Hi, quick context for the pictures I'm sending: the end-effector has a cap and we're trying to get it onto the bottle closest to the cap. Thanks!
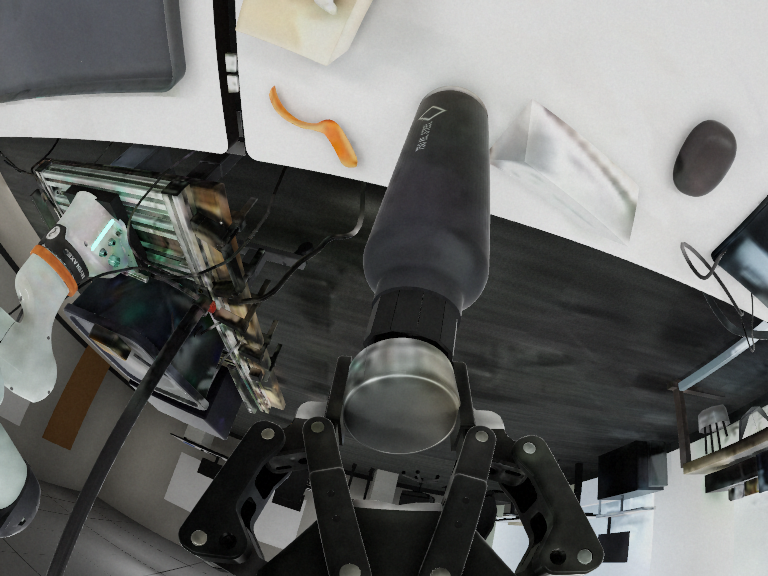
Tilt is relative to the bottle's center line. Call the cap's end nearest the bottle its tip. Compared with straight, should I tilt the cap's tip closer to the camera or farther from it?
Closer to the camera.

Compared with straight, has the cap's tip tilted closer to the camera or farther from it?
Farther from the camera.

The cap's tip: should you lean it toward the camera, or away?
toward

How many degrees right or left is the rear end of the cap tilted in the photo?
9° right.

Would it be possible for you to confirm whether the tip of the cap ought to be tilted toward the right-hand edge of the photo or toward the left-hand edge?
It ought to be tilted toward the right-hand edge.

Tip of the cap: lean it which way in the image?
Right

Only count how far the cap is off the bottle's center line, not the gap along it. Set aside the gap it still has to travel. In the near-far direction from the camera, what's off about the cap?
It's too far from the camera.

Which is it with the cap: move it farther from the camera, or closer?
Move it closer to the camera, 2.2 mm.

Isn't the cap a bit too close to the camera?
No
